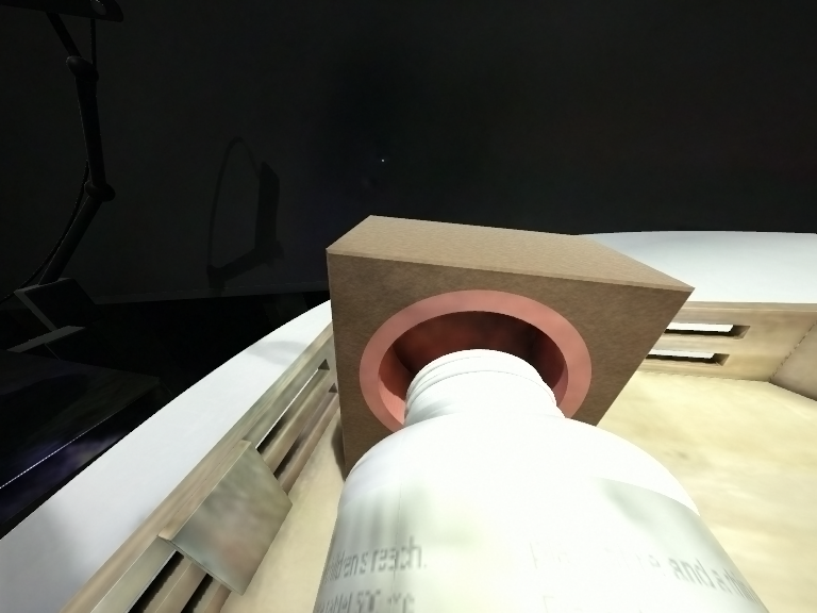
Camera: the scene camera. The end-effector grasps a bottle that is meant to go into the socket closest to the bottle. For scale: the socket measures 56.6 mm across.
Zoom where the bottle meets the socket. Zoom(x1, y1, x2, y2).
zoom(190, 123, 680, 613)
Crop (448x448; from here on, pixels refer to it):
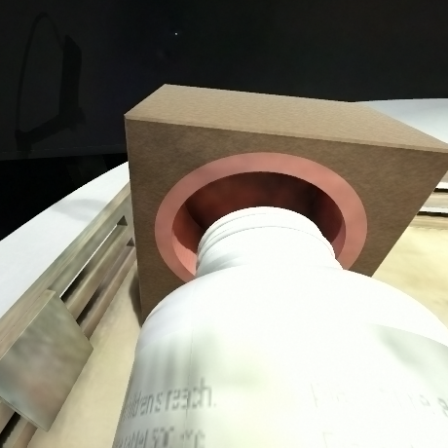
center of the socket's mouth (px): [254, 243]
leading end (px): [259, 249]
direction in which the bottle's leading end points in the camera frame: [0.08, -0.54, 0.84]
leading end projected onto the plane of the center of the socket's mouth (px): [256, 229]

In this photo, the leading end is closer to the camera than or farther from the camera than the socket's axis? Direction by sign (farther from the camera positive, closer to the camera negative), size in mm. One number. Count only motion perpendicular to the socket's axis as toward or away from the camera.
-6.4

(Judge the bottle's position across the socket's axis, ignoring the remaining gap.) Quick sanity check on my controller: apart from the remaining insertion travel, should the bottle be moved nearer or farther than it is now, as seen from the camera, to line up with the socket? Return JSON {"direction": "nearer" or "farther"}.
{"direction": "farther"}

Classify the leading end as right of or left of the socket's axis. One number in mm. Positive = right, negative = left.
1.4

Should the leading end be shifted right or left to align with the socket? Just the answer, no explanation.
left

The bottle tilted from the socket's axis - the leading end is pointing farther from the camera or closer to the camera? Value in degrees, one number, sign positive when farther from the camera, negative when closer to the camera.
-4

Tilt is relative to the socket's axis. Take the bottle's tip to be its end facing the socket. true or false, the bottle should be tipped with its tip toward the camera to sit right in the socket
false
